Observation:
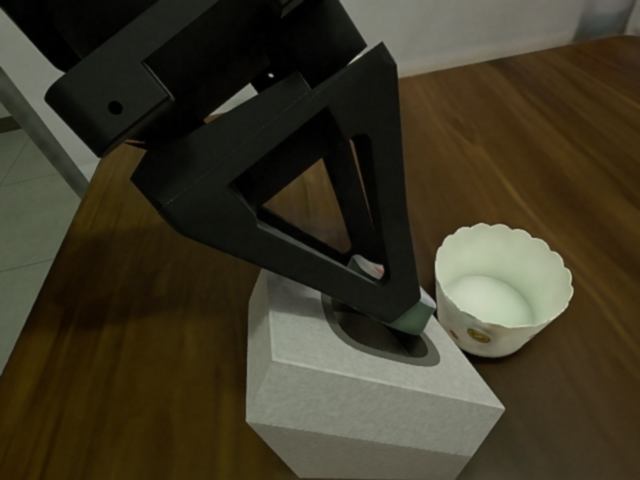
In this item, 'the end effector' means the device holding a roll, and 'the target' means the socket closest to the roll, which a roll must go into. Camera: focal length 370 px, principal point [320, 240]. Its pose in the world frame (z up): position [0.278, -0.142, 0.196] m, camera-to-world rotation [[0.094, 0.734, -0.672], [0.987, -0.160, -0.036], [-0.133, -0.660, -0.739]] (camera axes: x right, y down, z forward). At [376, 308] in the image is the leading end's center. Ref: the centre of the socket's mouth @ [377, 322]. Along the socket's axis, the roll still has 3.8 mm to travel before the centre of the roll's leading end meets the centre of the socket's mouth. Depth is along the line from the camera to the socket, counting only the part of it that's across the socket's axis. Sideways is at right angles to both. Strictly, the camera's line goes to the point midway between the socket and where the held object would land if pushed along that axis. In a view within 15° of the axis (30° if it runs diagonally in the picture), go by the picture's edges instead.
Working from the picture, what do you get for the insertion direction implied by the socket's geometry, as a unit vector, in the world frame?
[0.41, -0.52, -0.75]
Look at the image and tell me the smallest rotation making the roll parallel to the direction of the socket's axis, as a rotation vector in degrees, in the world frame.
[6, 7, -1]
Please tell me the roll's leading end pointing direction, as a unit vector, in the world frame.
[0.50, -0.59, -0.64]
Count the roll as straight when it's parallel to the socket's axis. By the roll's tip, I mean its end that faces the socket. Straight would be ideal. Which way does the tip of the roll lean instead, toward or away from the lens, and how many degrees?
Toward the lens, 9°
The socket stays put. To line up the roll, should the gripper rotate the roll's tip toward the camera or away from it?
Rotate the tip 9° away from the camera.
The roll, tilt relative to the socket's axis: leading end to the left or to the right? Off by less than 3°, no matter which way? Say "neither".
neither
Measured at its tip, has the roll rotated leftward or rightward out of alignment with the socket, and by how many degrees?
Leftward, 2°
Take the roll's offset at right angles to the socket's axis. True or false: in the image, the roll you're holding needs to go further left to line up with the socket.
False
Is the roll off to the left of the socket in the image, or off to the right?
It's off to the left.
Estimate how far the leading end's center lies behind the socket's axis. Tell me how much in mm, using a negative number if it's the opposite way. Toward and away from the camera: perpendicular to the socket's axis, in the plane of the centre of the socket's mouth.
3.2
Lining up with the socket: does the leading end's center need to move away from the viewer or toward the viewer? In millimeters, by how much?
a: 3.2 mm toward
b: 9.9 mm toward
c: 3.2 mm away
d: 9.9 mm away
a
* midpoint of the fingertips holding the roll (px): [385, 292]
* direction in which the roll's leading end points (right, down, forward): [-0.45, 0.88, 0.15]
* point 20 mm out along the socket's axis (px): [400, 278]
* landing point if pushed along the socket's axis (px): [372, 316]
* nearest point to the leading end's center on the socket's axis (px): [381, 314]
